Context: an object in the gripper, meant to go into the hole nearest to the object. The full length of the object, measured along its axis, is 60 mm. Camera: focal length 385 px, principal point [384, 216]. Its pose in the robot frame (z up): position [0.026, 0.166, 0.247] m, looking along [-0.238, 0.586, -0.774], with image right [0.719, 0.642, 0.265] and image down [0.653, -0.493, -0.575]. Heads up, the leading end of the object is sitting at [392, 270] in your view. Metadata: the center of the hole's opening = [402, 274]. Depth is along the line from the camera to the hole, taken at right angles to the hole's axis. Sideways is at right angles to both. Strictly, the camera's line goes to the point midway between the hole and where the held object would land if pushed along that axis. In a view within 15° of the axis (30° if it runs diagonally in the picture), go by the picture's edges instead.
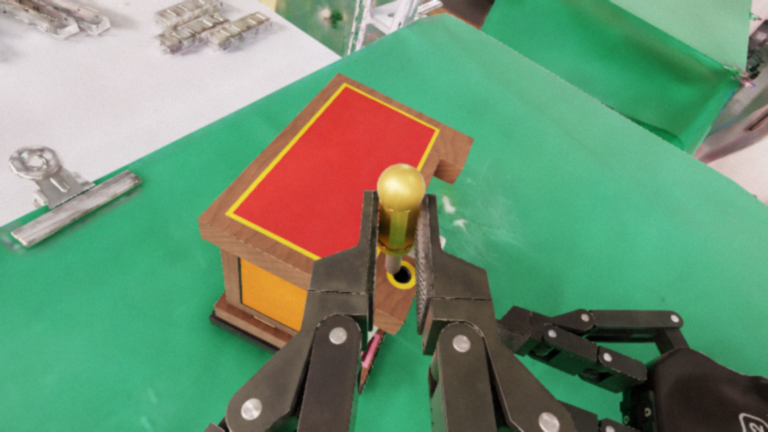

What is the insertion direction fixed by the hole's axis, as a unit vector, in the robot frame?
[0.00, 0.00, -1.00]

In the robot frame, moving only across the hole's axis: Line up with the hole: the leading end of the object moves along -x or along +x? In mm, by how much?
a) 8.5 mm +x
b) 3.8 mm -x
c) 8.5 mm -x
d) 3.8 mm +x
d

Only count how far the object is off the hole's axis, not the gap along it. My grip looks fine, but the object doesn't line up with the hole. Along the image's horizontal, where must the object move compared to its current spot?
To the right of it.

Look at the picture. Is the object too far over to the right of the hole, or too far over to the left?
left

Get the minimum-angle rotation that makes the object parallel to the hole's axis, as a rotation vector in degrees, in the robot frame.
[-11, 9, 0]

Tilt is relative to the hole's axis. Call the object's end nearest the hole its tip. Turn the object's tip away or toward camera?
toward

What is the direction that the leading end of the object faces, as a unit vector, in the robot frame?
[0.15, 0.19, -0.97]

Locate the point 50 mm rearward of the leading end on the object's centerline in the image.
[400, 194]

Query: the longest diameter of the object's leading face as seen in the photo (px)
12 px

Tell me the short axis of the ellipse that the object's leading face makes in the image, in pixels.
11 px

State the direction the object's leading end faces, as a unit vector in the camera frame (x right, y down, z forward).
[-0.03, 0.56, 0.83]

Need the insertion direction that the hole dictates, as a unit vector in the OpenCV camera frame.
[-0.27, 0.57, 0.77]

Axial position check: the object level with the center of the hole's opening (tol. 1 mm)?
Yes

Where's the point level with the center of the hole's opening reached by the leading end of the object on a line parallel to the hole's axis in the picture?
[391, 271]

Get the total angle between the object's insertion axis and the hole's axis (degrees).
14°

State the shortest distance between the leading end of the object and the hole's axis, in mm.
4.4 mm
